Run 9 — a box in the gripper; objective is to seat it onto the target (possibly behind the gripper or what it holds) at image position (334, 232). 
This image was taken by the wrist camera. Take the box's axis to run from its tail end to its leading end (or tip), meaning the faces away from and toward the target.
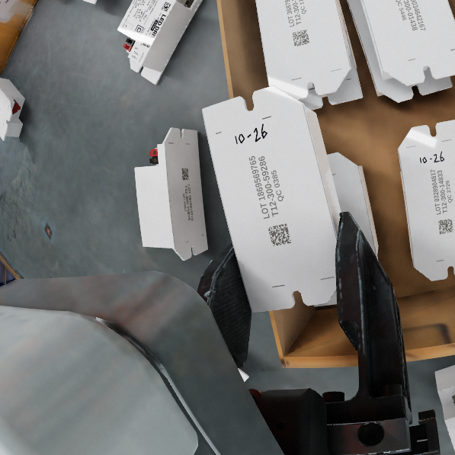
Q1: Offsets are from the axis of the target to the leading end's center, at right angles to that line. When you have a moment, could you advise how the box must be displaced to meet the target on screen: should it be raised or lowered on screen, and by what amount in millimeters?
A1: Lowered, 24.2 mm
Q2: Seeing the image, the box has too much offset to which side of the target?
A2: The left
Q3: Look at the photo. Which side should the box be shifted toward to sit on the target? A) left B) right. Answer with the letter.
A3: B
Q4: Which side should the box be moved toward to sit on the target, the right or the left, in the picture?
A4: right
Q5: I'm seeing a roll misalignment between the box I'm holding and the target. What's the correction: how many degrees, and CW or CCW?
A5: 2° CW
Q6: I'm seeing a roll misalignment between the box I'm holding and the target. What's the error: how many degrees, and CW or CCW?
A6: 2° CCW
